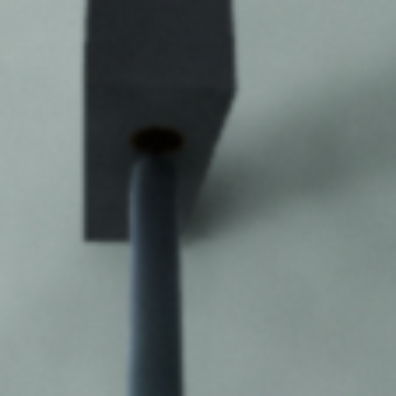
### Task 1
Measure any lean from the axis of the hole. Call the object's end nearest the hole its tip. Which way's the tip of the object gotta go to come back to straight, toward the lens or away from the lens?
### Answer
Toward
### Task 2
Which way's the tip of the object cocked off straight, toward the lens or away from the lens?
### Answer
Away
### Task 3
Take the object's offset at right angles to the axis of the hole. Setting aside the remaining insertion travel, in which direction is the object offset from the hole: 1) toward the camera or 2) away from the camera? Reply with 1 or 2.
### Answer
2
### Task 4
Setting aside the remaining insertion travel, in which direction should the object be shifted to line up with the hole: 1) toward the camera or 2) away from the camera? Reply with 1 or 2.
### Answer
1
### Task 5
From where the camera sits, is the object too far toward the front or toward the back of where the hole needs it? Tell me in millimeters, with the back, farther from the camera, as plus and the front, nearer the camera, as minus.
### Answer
+8.5 mm
